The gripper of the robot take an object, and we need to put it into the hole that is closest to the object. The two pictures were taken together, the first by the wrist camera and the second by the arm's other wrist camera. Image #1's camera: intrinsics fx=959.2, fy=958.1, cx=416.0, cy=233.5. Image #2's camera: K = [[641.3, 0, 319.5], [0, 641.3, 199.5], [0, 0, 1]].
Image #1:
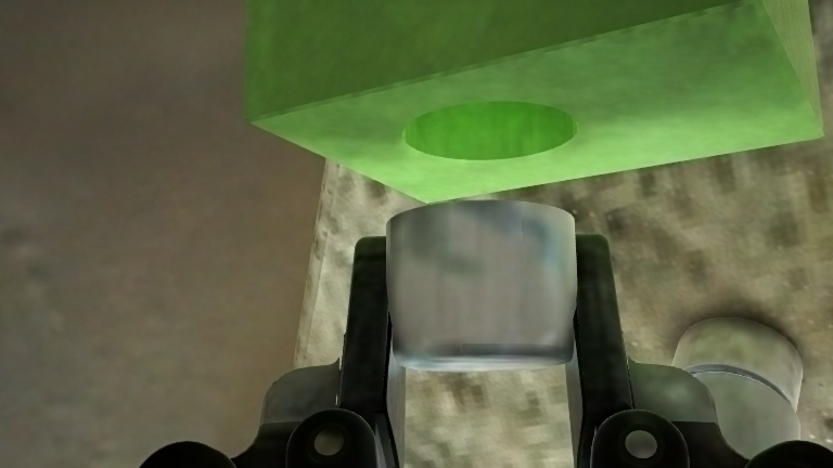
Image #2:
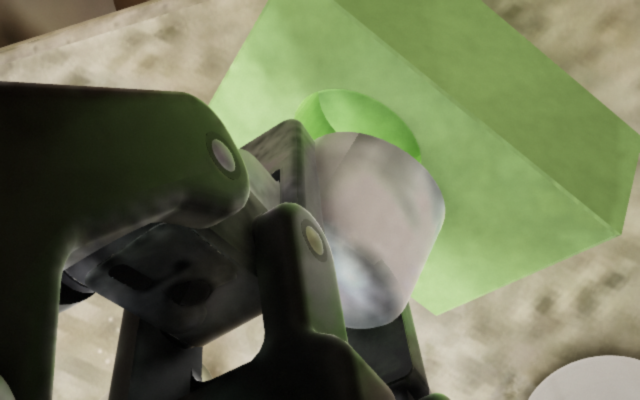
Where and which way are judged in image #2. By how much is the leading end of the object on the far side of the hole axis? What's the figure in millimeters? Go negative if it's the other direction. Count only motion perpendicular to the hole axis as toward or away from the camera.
-14.7
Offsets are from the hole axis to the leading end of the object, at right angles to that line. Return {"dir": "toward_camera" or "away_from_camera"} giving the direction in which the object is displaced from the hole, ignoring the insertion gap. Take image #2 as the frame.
{"dir": "toward_camera"}
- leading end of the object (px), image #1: (479, 225)
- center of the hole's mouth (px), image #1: (489, 133)
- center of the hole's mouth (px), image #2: (355, 145)
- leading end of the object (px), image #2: (369, 193)
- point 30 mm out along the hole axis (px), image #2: (297, 238)
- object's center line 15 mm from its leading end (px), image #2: (338, 248)
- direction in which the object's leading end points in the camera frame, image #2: [0.43, -0.69, 0.59]
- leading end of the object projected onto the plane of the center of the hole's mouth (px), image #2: (408, 124)
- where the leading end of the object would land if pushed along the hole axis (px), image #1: (475, 101)
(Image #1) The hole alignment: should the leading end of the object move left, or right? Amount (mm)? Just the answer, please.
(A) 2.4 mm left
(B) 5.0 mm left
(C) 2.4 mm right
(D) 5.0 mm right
C
